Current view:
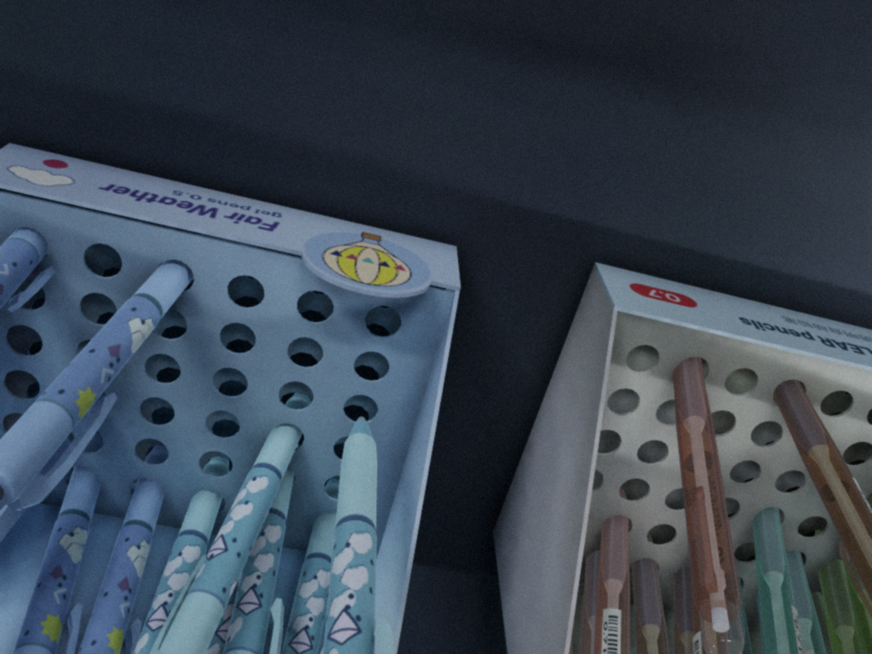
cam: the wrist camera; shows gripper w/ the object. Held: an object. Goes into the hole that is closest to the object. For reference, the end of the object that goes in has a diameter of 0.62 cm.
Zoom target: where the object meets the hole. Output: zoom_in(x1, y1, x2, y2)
zoom_in(280, 300, 470, 490)
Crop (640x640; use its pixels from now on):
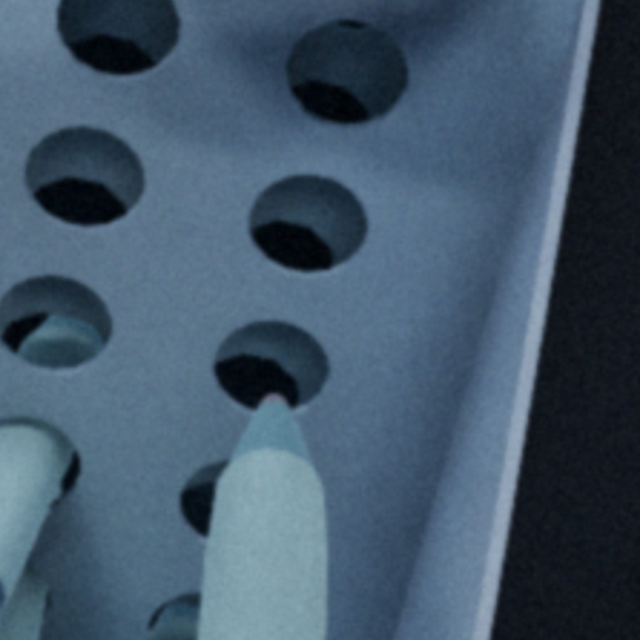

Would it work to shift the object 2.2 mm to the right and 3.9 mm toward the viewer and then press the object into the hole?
Yes. It's already straight, so go ahead.

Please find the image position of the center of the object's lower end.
[274, 403]

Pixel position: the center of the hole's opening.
[308, 226]

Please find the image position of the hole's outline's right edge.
[368, 229]

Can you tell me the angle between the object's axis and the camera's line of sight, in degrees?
34

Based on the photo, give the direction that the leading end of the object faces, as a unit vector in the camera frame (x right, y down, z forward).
[-0.04, -0.48, 0.88]

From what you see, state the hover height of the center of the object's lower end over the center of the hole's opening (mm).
25.4

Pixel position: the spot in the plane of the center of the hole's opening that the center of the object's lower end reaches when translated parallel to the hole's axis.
[283, 259]

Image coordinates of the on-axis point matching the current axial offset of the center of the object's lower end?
[300, 368]
